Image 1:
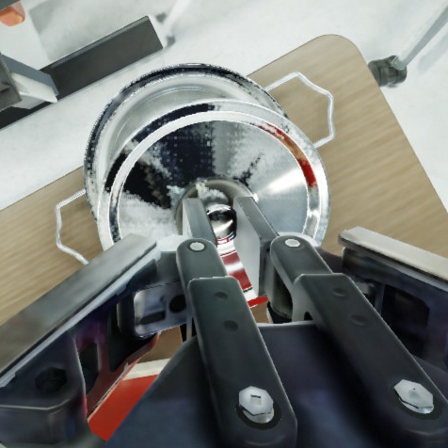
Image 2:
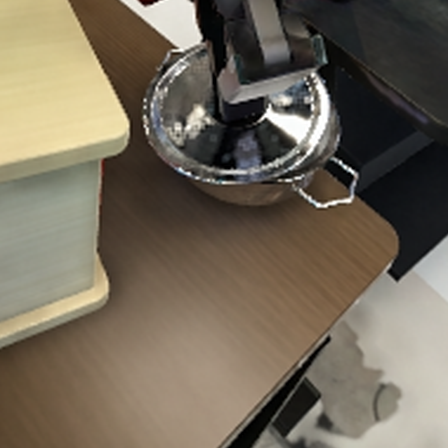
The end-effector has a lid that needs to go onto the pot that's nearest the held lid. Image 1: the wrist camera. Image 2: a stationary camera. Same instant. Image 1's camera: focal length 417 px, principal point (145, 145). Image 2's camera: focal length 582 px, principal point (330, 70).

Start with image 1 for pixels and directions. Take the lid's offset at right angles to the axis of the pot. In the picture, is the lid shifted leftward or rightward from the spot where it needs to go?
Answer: It's shifted rightward.
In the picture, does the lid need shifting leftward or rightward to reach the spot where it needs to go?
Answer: It needs shifting leftward.
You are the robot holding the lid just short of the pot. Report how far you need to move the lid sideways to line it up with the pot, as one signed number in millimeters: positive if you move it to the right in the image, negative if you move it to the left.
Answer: -8 mm
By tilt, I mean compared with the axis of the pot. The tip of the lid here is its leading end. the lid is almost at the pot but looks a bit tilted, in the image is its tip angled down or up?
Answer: its tip is angled up.
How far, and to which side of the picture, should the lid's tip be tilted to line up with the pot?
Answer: 5° to the right
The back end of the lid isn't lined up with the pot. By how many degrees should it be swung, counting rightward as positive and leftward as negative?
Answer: -5°
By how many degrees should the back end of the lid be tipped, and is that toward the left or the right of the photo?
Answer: 5°, toward the left.
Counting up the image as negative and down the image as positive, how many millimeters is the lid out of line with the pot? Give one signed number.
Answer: +15 mm
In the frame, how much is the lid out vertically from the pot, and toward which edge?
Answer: 15 mm, toward the bottom edge
